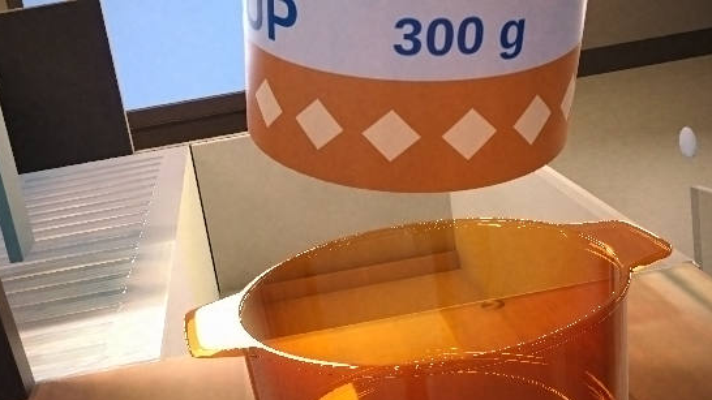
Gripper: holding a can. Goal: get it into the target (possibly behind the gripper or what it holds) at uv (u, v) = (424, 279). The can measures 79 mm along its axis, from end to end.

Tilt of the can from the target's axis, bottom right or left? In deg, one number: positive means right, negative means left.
-9
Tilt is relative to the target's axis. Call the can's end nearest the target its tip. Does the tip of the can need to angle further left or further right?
Further right
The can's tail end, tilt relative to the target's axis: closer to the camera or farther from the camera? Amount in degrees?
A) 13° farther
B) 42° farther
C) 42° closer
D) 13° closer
D
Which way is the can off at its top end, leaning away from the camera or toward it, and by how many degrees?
Toward the camera, 13°
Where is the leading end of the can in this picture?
[405, 120]
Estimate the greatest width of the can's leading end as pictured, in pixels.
321 px
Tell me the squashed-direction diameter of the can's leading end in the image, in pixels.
129 px
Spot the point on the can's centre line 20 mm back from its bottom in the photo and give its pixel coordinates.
[410, 25]
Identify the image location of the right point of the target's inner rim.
[615, 256]
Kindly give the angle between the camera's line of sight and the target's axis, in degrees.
69°
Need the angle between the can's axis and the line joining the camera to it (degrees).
67°
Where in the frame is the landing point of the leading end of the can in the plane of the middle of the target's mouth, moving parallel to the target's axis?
[426, 277]
